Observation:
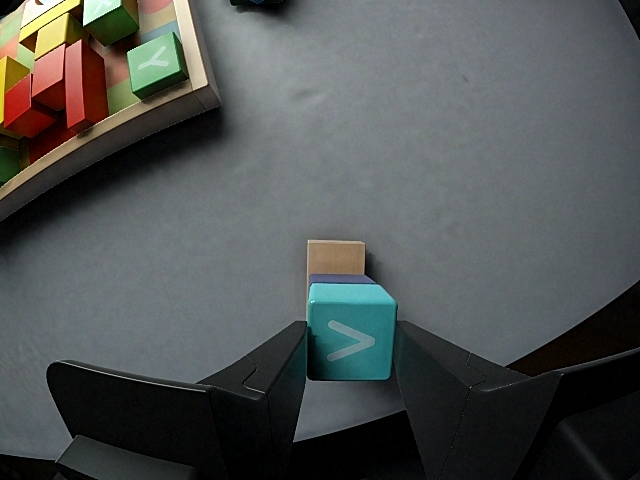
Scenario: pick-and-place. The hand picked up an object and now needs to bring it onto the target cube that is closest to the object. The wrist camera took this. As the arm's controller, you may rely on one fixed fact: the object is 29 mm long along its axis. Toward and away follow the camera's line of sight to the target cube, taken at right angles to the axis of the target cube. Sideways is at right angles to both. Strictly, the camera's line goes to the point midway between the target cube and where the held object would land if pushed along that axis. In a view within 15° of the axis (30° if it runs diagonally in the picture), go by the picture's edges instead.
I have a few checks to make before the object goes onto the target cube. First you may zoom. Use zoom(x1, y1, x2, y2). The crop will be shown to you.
zoom(280, 230, 420, 370)
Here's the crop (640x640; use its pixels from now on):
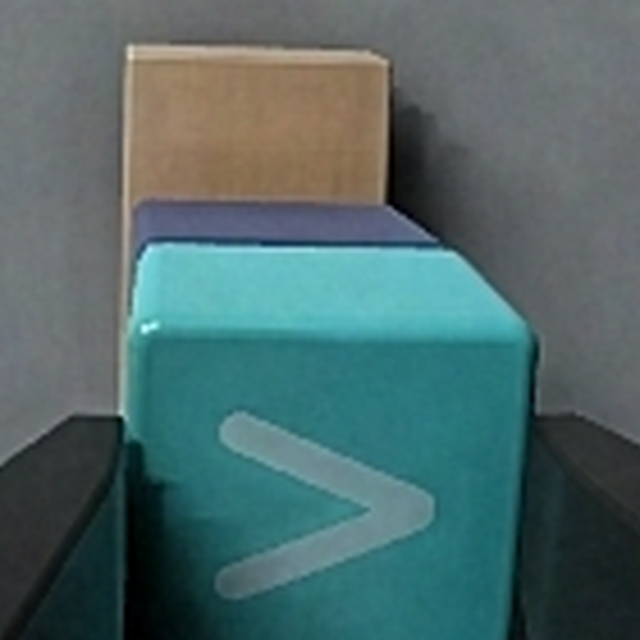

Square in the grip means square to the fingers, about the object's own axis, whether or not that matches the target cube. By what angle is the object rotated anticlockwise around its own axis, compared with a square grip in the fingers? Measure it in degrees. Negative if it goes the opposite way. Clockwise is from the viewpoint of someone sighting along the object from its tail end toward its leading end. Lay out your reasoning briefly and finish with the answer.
Across its leading end, its midline runs from [134, 398] to [457, 403]
Square in the fingers, that would run from [134, 401] to [457, 400]
So it's rolled about 1° clockwise
So: -1

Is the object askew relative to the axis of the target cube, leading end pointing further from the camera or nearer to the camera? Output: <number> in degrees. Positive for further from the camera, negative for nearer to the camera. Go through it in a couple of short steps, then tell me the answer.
If it were straight, the object would be seen about 17° from end-on
It's seen about 17° from end-on
Its tail end leans 17 - 17 = 0°
So: 0

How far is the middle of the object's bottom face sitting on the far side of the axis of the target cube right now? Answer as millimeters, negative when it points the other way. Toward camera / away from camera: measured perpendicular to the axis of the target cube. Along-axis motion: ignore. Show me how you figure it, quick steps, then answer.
Leading end at [297, 402], target cube at [292, 397]
Gap along the axis ≈ 3.0 mm
Pushed straight on, it lands at [293, 394]
Its miss has a component of 2.8 px nearer to the camera
Scale that way ≈ 10.34 px/mm
Offset = 2.8 / 10.34 = 0.3 mm
So: -0.3

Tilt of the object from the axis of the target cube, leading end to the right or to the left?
Right

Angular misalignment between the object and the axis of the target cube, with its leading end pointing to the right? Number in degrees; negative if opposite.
3
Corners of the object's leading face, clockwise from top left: [138, 239], [467, 246], [446, 551], [131, 547]
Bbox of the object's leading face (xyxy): [131, 239, 467, 551]
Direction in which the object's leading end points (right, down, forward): [0.00, -0.05, 1.00]
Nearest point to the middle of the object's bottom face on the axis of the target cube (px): [296, 406]
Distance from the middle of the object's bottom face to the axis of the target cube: 0.3 mm
